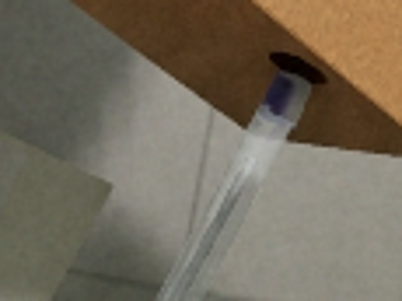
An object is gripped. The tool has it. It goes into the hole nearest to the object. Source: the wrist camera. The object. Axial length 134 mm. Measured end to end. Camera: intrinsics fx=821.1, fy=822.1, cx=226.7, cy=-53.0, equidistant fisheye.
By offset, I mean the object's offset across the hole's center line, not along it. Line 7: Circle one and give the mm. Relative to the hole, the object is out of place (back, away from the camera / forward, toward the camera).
Back, away from the camera, 6.6 mm
